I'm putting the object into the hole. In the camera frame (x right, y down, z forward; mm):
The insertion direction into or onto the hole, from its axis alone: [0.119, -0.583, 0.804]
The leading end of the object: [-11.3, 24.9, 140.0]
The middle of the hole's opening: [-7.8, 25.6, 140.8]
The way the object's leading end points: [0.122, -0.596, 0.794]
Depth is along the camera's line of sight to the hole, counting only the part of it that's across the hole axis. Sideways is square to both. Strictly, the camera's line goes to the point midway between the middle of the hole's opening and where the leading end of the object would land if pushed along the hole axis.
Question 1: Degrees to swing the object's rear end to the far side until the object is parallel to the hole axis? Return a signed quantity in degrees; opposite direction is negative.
-1
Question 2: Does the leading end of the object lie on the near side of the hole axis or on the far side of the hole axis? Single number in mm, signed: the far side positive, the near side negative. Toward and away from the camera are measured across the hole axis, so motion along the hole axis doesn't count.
0
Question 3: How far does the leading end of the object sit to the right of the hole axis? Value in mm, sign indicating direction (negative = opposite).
-4
